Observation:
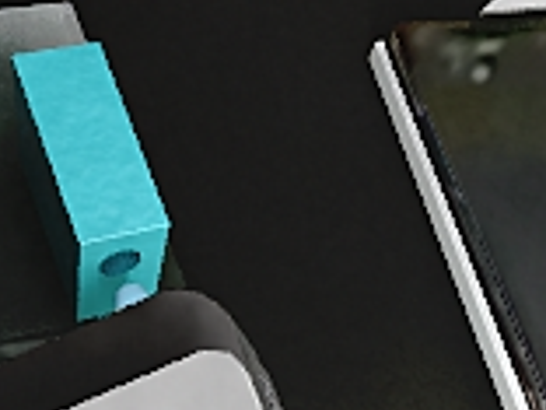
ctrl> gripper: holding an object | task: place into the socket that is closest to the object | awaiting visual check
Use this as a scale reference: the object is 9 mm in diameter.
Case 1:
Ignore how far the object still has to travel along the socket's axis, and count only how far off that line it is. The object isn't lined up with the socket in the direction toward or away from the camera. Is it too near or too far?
Too near
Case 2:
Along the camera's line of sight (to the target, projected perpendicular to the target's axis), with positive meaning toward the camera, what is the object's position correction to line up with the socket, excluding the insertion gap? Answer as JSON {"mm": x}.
{"mm": -3}
